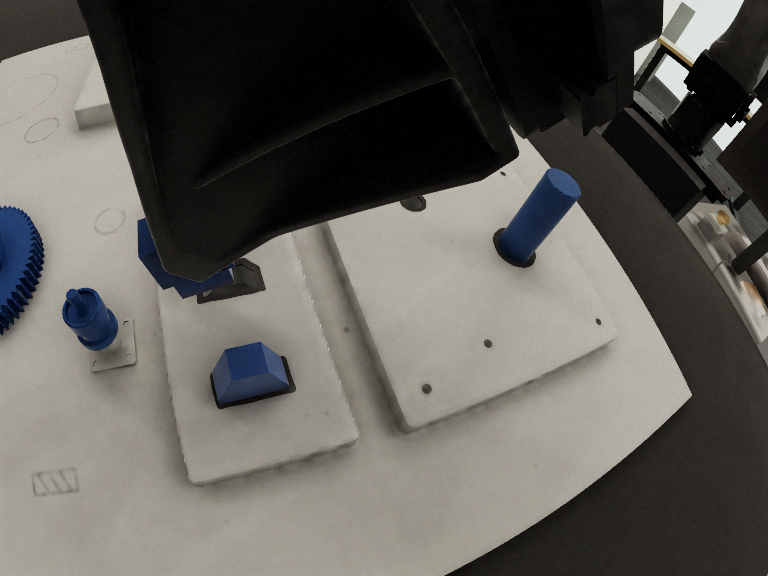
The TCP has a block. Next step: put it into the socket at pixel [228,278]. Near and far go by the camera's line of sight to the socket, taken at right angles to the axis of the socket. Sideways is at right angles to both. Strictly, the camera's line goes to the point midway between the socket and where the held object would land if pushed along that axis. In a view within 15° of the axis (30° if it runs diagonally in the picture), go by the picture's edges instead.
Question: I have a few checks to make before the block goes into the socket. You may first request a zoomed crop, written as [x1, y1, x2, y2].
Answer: [140, 220, 280, 360]
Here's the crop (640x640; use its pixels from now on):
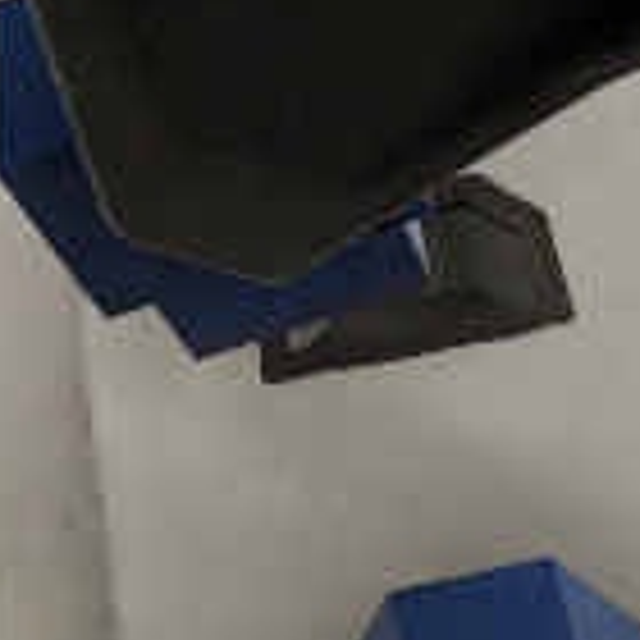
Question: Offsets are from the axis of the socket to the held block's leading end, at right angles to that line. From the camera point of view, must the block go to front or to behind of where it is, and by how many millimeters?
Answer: To behind, 7.3 mm
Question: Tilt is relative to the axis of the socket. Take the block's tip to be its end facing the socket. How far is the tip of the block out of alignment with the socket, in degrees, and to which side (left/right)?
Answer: 10 degrees, right
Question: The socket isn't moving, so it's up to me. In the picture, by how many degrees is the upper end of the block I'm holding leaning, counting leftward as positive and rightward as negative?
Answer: 10°
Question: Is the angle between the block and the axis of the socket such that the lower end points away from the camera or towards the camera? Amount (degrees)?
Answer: 0 degrees
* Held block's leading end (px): [303, 273]
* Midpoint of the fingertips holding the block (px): [179, 152]
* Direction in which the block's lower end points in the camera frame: [-0.09, 0.48, 0.87]
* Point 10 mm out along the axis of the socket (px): [390, 189]
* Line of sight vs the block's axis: 35 degrees
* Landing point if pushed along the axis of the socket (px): [328, 373]
